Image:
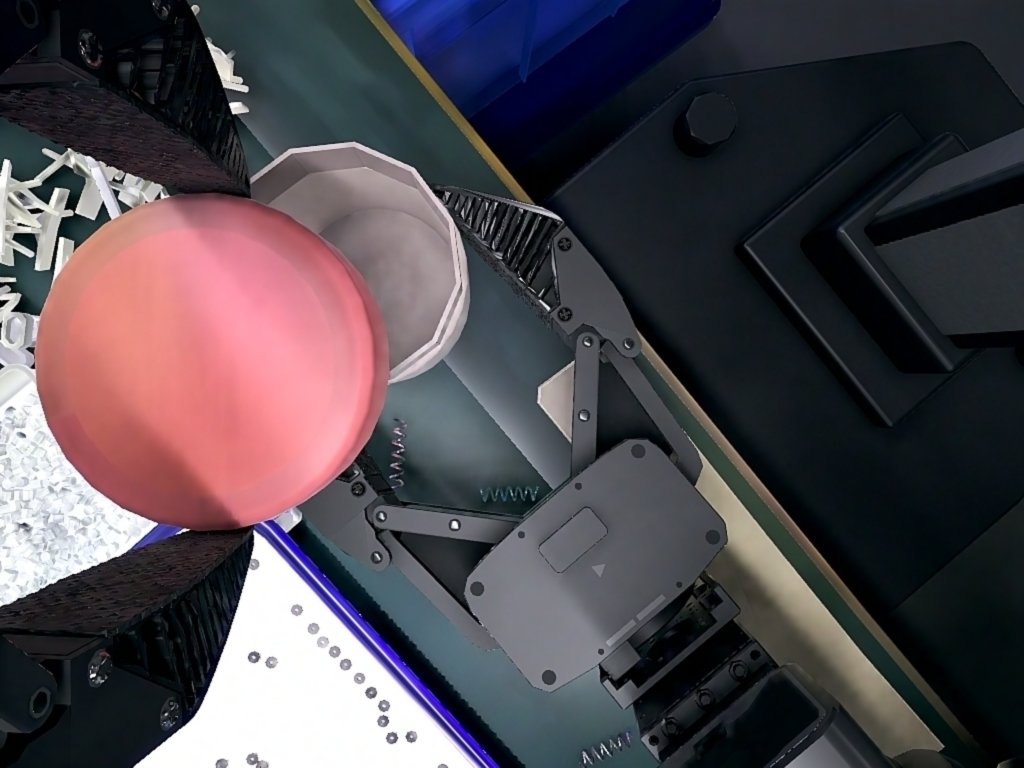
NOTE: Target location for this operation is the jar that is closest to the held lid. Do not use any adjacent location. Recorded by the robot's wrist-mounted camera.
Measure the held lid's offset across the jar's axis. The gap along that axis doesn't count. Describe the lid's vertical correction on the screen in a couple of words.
Move it up

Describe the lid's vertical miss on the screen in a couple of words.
Too far down

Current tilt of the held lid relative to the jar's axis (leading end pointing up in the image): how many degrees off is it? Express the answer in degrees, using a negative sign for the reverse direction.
0

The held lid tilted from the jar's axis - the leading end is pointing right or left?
Right

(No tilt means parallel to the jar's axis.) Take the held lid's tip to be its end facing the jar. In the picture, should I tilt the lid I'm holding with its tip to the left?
Yes
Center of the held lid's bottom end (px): (241, 362)
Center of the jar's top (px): (337, 265)
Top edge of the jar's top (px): (337, 141)
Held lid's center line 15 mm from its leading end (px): (219, 362)
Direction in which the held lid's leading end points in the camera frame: [-0.01, -0.03, 1.00]

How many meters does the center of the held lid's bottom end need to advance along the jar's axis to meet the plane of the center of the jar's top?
Unclear from nearly end-on: about 0.0030 to 0.0270 m. A look from the side would settle it.
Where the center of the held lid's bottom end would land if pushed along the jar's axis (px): (263, 362)
